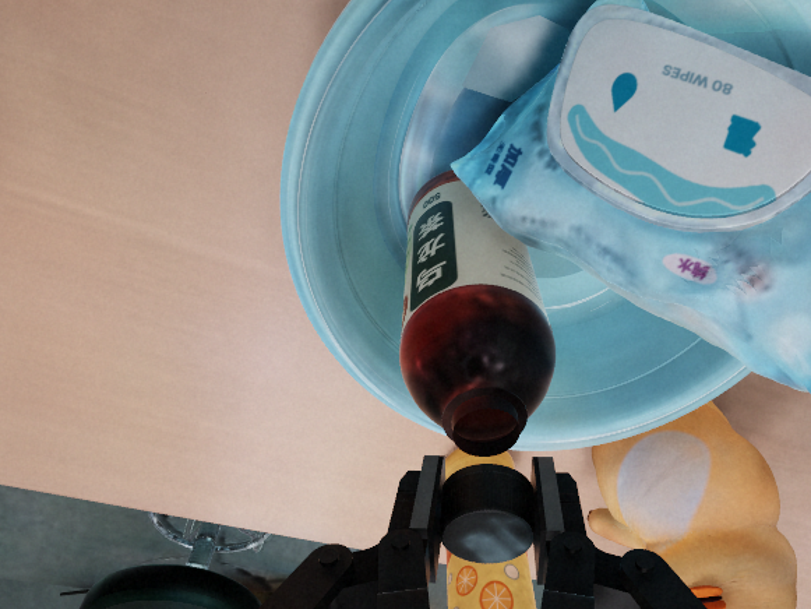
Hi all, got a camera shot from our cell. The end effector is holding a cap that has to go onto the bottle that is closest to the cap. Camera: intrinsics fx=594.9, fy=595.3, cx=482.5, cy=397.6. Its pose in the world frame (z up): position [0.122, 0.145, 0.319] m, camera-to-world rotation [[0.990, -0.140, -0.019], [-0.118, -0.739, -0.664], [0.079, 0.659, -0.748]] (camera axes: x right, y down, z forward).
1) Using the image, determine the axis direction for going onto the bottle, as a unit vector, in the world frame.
[0.00, 0.00, -1.00]

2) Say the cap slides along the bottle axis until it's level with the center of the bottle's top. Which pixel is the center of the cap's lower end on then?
(480, 424)

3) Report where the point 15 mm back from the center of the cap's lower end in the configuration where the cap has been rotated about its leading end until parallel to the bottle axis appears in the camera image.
(491, 531)

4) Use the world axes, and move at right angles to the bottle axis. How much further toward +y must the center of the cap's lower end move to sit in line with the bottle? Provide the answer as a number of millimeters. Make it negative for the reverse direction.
1

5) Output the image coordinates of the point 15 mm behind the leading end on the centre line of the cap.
(487, 532)

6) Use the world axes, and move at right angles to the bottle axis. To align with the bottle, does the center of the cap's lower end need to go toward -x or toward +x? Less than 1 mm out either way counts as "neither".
+x

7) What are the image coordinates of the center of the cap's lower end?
(487, 494)

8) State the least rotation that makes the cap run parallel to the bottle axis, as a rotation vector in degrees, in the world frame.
[0, 5, 0]

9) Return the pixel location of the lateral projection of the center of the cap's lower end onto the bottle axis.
(493, 490)

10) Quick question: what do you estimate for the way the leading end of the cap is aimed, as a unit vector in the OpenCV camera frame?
[0.02, -0.67, 0.75]

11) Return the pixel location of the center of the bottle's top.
(484, 420)

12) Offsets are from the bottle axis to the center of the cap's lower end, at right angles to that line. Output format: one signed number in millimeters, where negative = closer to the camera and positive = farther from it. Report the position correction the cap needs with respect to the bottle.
-1

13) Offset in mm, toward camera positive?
-1 mm

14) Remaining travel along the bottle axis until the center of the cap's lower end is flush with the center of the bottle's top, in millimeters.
34 mm
